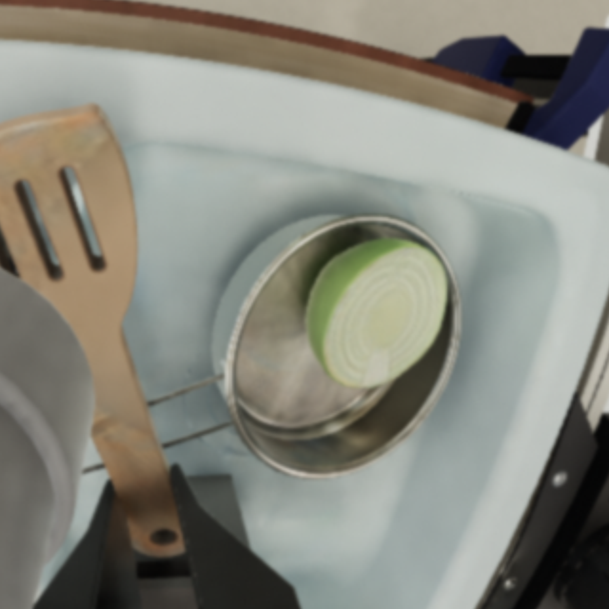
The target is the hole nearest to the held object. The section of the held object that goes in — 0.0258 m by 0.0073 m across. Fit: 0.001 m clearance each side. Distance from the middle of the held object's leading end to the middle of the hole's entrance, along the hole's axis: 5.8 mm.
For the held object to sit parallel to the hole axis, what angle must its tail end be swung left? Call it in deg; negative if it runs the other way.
-13
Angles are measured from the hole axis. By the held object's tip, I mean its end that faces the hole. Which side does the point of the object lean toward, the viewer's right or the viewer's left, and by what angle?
The viewer's right, 13°
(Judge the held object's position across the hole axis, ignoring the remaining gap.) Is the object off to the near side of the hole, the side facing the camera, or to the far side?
far
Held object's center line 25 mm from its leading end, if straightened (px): (172, 493)
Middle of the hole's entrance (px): (174, 568)
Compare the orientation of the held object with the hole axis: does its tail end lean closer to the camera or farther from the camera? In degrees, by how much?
16 deg closer
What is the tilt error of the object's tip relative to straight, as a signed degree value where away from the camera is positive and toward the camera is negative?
+16°
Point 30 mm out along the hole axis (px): (175, 504)
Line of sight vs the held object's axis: 35 deg
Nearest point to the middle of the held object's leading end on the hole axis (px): (174, 557)
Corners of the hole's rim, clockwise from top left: (135, 561), (210, 558), (213, 575), (136, 579)
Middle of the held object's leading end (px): (171, 548)
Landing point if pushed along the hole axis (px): (171, 560)
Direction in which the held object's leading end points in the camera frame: [0.22, 0.75, 0.62]
